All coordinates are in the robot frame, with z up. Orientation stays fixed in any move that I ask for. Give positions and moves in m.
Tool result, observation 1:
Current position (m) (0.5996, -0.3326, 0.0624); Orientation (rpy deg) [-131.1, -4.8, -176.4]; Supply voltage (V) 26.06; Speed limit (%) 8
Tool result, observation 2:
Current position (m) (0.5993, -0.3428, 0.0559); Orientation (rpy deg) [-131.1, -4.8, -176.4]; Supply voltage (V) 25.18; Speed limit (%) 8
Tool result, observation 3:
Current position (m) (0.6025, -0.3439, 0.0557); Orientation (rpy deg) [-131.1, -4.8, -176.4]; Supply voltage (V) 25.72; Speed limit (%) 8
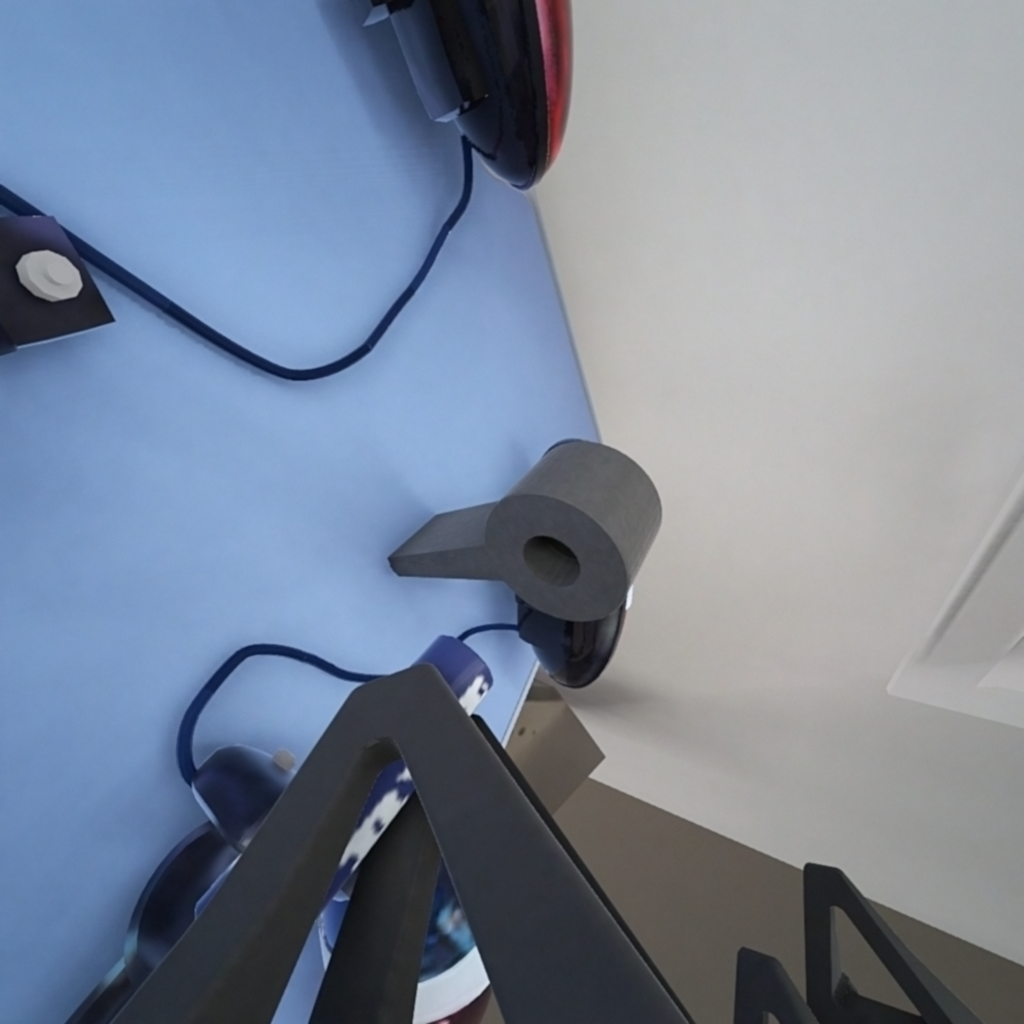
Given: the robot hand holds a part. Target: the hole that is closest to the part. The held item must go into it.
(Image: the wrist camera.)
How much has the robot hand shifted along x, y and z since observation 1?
(0.0029, -0.0113, -0.0067)
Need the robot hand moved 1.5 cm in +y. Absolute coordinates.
(0.6025, -0.3289, 0.0557)
